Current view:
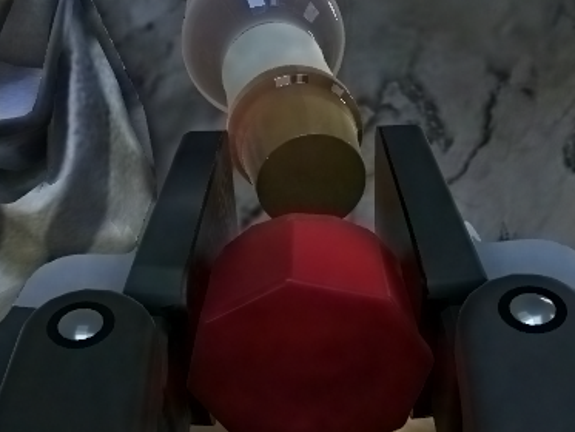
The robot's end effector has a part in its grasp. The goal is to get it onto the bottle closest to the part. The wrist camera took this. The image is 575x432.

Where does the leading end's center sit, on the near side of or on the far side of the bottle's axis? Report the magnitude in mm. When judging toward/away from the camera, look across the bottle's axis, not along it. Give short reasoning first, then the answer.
Leading end at [307, 301], bottle at [312, 184]
Gap along the axis ≈ 29.8 mm
Pushed straight on, it lands at [277, 180]
Its miss has a component of 13.4 px to the near side
Scale that way ≈ 5.36 px/mm
Offset = 13.4 / 5.36 = 2.5 mm
=> 2.5 mm to the near side
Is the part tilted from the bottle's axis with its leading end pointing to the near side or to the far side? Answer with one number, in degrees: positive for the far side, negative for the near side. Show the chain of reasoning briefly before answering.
Leading end at [307, 301]
10 mm back along its center line: [308, 354]
If it were straight, that would be at [323, 361]
The difference has a component of 9.9 px to the near side
At about 6.42 px/mm, that's 9.9 / 6.42 = 1.5 mm
Its tail end leans asin(1.5 / 10) = 9° that way, so its leading end points to the far side
=> 9
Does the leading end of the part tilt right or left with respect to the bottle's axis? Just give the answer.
right
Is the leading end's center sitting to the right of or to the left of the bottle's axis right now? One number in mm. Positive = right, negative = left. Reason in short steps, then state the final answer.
Leading end at [307, 301], bottle at [312, 184]
Gap along the axis ≈ 29.8 mm
Pushed straight on, it lands at [277, 180]
Its miss has a component of 32.4 px left
Scale that way ≈ 6.22 px/mm
Offset = 32.4 / 6.22 = 5.2 mm
=> -5.2
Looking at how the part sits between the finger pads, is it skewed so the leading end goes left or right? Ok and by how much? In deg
0°
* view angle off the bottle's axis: 31°
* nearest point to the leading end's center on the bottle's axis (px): [354, 303]
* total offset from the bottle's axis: 5.8 mm
